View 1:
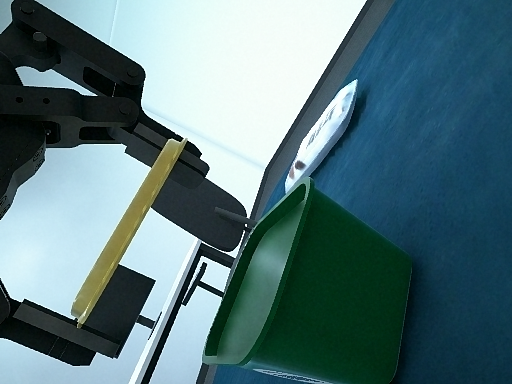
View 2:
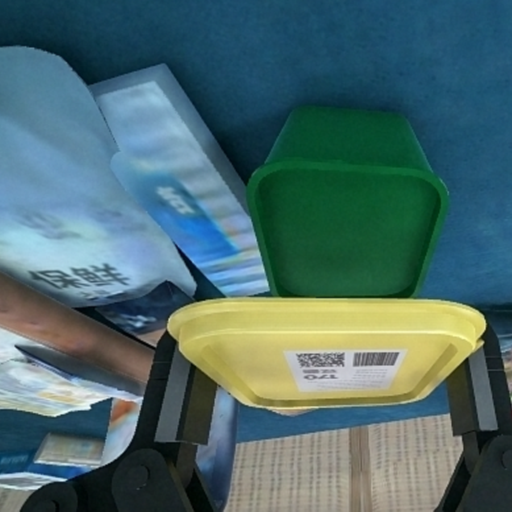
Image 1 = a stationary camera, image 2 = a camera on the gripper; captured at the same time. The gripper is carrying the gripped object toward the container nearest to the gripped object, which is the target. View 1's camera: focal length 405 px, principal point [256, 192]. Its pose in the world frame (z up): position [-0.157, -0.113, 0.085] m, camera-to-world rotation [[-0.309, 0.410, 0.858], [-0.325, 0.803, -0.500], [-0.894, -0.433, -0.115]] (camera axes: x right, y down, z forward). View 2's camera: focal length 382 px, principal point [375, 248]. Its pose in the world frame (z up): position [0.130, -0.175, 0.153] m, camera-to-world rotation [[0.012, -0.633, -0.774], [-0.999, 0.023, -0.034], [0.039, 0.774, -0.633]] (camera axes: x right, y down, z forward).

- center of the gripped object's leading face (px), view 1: [131, 236]
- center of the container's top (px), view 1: [250, 274]
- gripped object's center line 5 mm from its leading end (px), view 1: [120, 231]
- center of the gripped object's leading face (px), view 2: [336, 361]
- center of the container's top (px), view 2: [348, 253]
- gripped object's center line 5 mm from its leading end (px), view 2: [336, 378]
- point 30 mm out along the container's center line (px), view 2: [348, 316]
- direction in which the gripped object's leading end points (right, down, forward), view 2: [-0.04, -0.85, 0.52]
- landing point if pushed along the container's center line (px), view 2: [339, 237]
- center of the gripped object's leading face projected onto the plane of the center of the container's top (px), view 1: [241, 286]
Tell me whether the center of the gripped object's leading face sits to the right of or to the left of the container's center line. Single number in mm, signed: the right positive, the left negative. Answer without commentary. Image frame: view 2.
-3.7
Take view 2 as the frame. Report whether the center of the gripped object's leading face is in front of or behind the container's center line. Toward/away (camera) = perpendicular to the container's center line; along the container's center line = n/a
in front
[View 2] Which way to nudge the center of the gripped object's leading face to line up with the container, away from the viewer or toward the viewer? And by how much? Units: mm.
away, 9.7 mm
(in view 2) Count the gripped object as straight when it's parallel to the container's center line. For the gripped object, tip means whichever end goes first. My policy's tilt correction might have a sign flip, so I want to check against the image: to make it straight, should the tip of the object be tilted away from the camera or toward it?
The tip should be tilted away from the camera.
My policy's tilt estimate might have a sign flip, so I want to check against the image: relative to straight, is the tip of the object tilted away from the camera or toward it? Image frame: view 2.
The tip is tilted toward the camera.
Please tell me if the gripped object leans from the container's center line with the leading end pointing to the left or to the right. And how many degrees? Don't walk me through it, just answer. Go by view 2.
left, 1°
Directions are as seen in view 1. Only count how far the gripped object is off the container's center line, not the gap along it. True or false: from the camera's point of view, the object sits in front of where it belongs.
False
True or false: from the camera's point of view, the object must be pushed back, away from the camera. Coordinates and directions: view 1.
False
